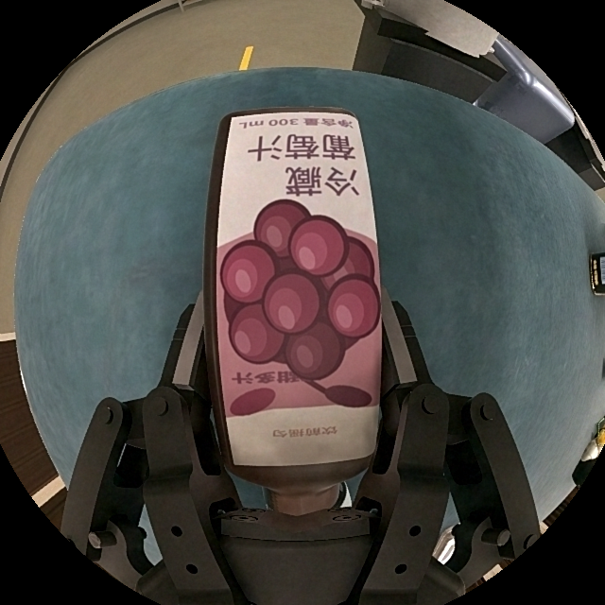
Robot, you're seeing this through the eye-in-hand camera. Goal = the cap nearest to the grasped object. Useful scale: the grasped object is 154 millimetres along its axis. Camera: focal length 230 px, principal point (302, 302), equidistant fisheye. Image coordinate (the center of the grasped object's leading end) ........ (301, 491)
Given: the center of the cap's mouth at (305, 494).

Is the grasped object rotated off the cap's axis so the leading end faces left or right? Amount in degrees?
14° left
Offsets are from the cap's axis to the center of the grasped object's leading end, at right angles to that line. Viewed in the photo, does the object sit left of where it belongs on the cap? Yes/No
Yes
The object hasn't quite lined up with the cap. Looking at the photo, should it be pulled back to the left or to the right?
It should be pulled back to the right.
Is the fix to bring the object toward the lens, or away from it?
Away from the lens, 3 mm.
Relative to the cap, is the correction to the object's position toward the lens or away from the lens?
Away from the lens
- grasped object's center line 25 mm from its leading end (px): (298, 451)
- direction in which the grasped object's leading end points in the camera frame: [0.03, 1.00, -0.01]
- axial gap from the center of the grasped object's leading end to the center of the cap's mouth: 7 mm
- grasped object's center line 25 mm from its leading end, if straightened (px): (284, 454)
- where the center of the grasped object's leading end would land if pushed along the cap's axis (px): (304, 499)
